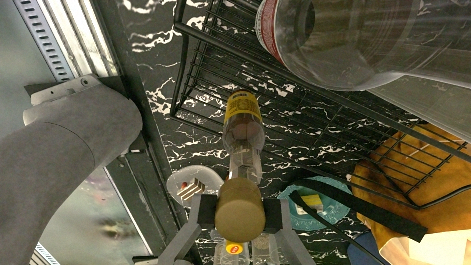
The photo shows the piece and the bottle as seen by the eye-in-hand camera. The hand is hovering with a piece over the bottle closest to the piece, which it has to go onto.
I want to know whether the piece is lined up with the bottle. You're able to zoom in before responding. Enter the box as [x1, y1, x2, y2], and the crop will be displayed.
[180, 110, 300, 230]
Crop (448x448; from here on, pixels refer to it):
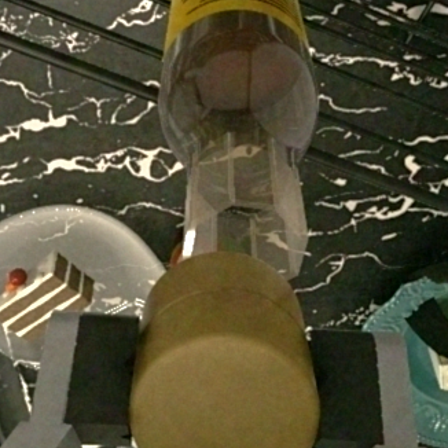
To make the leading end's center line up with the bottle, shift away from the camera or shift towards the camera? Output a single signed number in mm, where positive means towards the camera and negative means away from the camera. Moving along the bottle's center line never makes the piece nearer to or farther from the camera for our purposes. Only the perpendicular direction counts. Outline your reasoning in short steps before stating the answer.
Leading end at [221, 322], bottle at [244, 249]
Gap along the axis ≈ 8.3 mm
Pushed straight on, it lands at [221, 289]
Its miss has a component of 39.7 px away from the camera
Scale that way ≈ 3.96 px/mm
Offset = 39.7 / 3.96 = 10.0 mm
Final answer: 10.0
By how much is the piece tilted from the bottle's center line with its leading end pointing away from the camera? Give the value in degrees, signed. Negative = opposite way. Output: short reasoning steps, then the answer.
If it were straight, the piece would be seen about 47° from end-on
It's seen about 33° from end-on
Its tail end leans 47 - 33 = 14° towards the camera, so its leading end points away from the camera
Final answer: 14
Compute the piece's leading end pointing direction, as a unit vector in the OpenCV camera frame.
[0.00, -0.25, 0.97]
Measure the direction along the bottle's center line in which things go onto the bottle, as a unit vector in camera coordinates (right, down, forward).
[0.02, -0.48, 0.88]
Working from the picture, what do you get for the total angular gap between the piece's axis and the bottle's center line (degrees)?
14°
